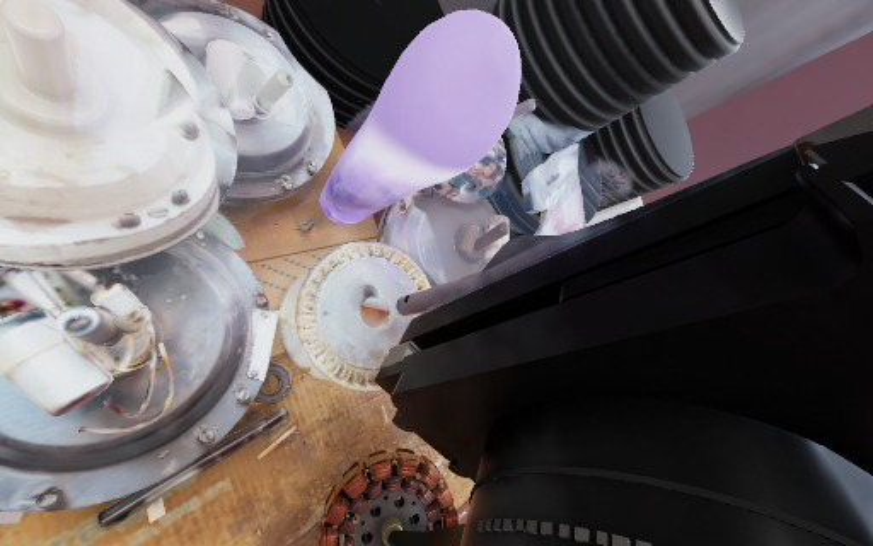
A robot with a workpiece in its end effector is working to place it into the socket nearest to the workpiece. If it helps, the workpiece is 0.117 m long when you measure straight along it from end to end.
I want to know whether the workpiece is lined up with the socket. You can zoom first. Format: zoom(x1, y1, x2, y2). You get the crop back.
zoom(320, 240, 500, 420)
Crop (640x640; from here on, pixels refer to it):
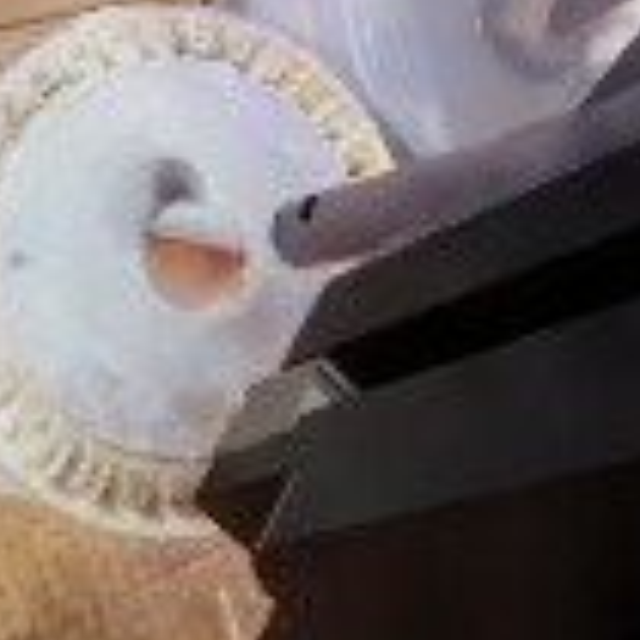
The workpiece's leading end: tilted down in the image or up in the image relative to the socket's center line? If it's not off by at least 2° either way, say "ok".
ok
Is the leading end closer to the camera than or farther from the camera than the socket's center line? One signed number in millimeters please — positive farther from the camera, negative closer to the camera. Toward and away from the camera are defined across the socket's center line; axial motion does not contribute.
-7.4
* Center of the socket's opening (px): (197, 256)
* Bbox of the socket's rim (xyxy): [143, 199, 249, 314]
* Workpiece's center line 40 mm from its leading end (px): (418, 204)
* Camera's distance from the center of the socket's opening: 29.4 cm
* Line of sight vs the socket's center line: 25°
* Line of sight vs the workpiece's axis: 30°
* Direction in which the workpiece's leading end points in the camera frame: [-0.56, 0.21, 0.80]
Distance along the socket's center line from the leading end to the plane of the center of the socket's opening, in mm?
Can't tell exactly at this size: probably 44 to 74 mm. A closer look would help.
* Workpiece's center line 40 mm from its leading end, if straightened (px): (418, 207)
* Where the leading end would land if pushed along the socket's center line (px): (169, 266)
